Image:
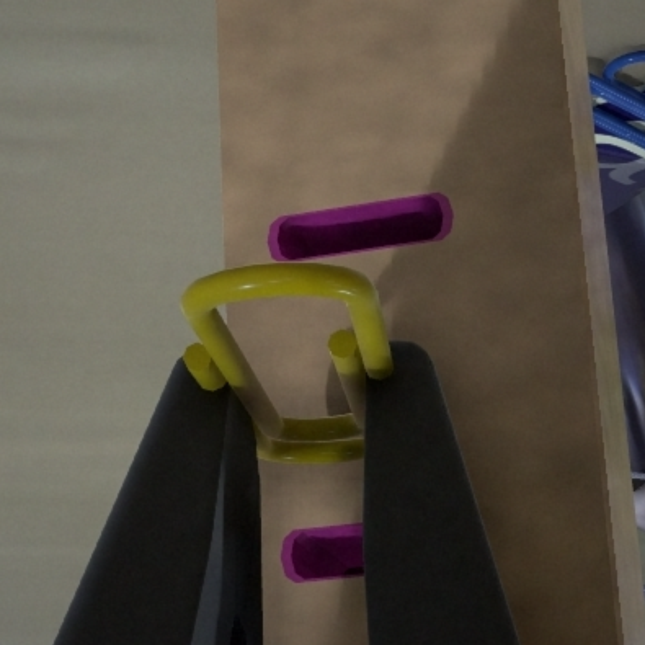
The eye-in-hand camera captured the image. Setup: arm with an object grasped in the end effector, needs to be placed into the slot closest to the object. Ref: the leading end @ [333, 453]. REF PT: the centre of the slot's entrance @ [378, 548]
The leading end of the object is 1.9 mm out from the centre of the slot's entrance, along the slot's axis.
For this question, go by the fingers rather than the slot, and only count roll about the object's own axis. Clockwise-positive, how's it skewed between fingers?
-2°
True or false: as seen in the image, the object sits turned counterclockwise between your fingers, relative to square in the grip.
True
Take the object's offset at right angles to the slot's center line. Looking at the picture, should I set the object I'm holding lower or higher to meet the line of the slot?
lower
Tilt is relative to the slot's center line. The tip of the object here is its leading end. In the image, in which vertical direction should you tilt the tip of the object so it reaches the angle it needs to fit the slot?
Down
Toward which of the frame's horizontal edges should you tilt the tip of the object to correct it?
Toward the bottom edge
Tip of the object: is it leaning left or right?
Left.
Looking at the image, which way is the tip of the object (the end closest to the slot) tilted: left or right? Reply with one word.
left
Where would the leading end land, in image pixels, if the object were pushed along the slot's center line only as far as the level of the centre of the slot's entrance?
[340, 459]
